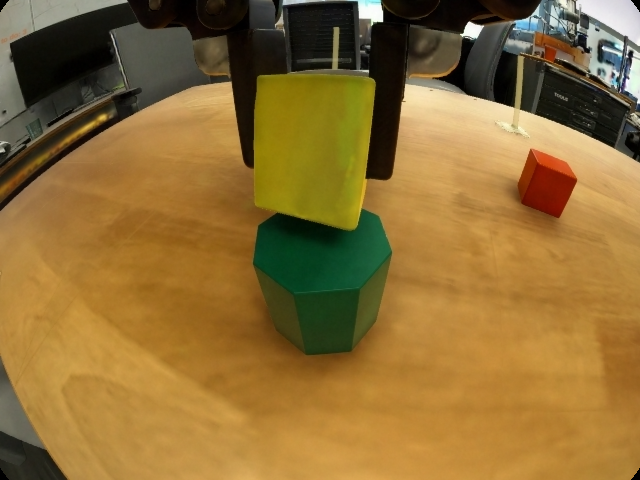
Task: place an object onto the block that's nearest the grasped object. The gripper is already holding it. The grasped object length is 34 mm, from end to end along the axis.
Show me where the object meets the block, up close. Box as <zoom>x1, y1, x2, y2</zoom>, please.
<zoom>160, 60, 460, 360</zoom>
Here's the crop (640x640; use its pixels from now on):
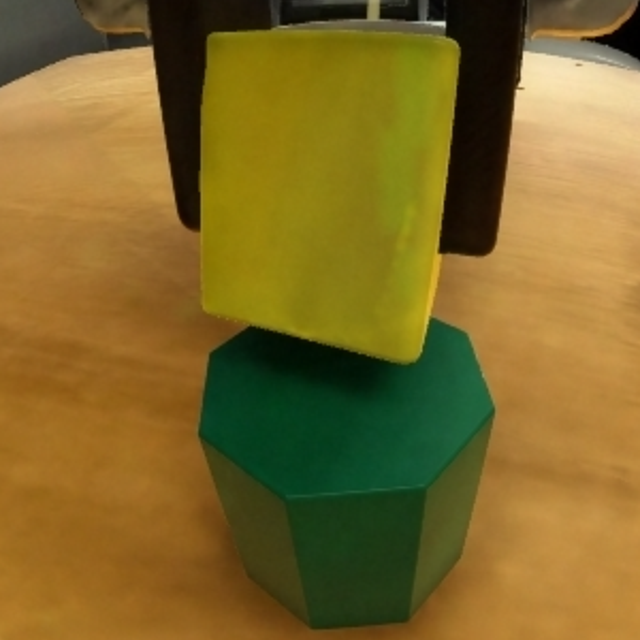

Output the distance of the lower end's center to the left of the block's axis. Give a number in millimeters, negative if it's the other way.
1
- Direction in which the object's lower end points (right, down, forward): [-0.07, 0.86, 0.50]
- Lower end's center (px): [328, 297]
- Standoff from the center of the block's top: 6 mm
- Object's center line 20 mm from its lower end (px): [337, 150]

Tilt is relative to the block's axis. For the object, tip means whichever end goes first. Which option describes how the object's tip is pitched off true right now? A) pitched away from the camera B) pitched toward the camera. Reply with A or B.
B

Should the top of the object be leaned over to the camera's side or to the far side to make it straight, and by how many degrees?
To the camera's side, 13.1 degrees.

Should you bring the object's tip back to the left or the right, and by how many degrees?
The right, 6.5°

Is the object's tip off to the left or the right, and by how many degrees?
The left, 6.5°
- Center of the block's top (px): [343, 377]

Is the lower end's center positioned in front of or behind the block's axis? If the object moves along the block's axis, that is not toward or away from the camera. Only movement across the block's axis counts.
Behind

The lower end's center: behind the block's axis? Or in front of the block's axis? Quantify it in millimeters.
9 mm behind
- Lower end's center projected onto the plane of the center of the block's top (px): [330, 333]
